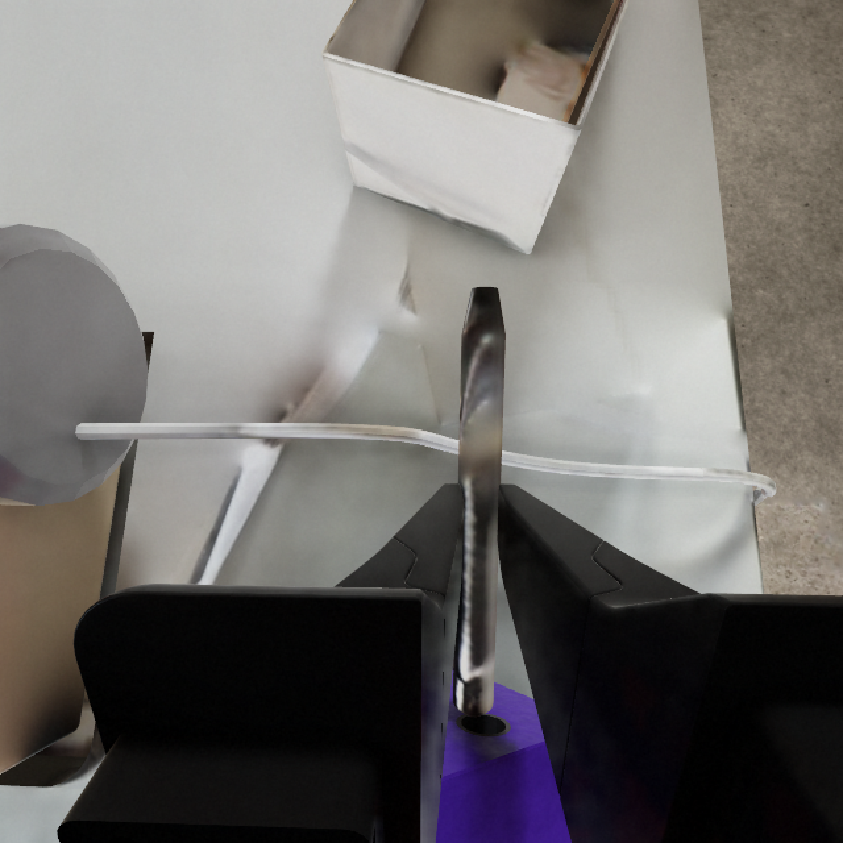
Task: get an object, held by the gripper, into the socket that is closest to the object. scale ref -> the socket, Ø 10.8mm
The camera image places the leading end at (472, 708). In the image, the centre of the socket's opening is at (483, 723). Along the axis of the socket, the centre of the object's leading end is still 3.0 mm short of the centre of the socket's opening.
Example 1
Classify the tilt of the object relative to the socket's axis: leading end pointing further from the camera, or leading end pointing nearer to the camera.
Further

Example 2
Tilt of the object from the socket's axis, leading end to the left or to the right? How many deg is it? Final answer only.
1 deg left
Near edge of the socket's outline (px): (483, 734)
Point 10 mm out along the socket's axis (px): (484, 679)
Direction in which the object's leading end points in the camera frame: [-0.02, 0.99, 0.10]
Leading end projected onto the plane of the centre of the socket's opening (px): (472, 721)
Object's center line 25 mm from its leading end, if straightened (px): (474, 601)
